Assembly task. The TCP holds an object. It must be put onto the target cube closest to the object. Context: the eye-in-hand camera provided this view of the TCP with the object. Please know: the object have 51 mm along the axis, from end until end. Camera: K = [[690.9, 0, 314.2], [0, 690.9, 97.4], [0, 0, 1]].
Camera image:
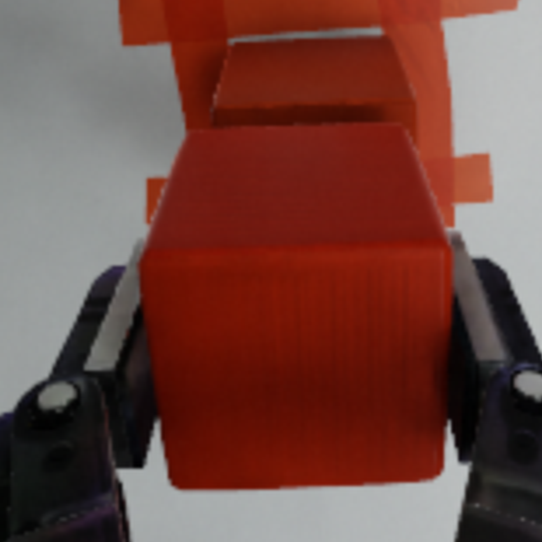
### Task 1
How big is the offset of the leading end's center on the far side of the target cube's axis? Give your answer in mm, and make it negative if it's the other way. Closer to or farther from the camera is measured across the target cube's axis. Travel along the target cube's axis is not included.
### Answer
1.2
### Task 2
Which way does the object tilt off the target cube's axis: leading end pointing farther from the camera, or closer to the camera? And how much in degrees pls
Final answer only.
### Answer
Farther, 3°
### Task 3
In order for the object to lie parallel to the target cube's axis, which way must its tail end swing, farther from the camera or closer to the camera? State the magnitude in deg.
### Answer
Farther, 3°
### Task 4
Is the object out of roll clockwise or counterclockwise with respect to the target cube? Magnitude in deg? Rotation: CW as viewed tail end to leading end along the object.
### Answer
Clockwise, 1°
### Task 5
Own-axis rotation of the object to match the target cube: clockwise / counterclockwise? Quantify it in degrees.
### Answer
Counterclockwise, 1°
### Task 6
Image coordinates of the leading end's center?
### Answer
(300, 222)
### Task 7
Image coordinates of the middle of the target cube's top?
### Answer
(318, 195)
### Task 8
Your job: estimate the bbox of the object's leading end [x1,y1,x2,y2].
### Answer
[183, 119, 408, 315]
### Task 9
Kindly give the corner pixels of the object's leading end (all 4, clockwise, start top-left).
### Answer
(183, 126), (408, 119), (405, 309), (203, 315)
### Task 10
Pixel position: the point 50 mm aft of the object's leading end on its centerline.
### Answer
(297, 379)
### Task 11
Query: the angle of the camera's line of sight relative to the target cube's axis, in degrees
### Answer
31°
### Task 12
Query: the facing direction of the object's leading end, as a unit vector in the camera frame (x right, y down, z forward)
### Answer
[-0.01, -0.35, 0.94]
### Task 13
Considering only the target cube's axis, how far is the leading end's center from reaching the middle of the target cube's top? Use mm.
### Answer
9.9 mm
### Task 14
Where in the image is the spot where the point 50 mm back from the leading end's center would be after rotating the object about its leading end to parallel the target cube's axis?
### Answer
(297, 392)
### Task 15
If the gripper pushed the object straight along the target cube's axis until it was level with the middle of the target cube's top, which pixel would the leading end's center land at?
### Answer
(300, 200)
